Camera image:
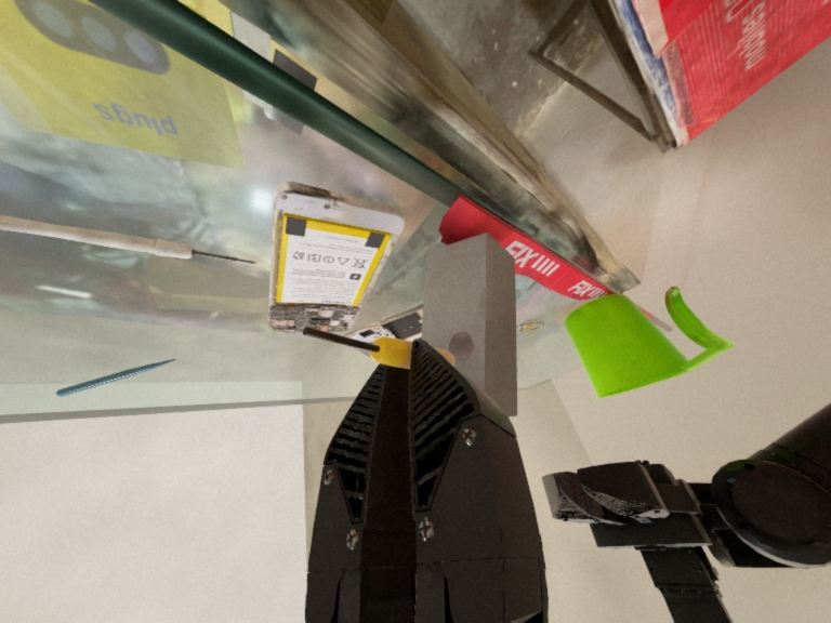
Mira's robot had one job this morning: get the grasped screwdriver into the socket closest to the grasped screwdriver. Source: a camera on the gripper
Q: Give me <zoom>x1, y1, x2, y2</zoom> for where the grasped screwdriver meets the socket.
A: <zoom>400, 310, 520, 430</zoom>
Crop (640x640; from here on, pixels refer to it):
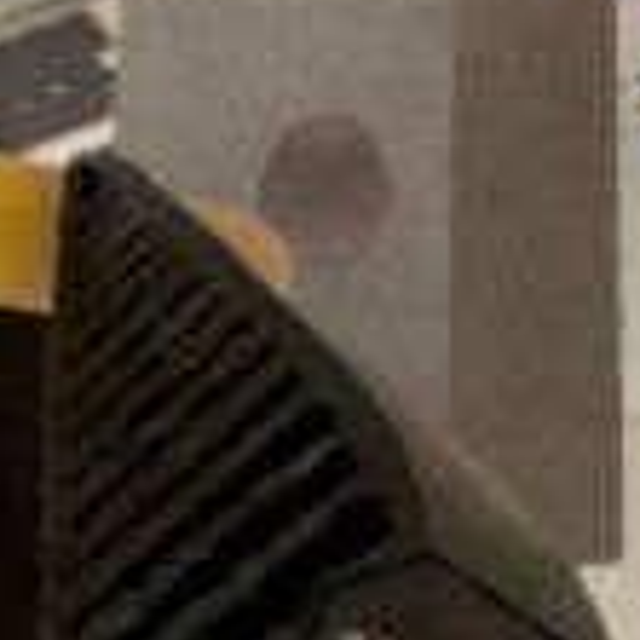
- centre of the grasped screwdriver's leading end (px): [250, 277]
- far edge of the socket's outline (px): [267, 179]
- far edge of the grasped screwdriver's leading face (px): [208, 267]
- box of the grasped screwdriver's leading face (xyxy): [207, 229, 295, 327]
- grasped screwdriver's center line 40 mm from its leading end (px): [44, 238]
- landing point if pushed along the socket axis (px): [333, 291]
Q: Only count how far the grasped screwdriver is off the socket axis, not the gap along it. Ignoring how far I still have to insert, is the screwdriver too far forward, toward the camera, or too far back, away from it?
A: It's too far forward.
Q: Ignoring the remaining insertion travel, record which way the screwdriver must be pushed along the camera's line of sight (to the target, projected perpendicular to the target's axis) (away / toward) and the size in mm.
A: Away, 3.9 mm
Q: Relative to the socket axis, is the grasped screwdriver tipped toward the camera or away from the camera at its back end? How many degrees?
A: toward, 8 degrees
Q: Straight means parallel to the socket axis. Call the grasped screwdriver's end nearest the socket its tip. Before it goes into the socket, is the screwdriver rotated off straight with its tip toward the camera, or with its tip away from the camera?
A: It's rotated with its tip away from the camera.
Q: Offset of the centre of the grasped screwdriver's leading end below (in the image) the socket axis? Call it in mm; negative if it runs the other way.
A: 11.6
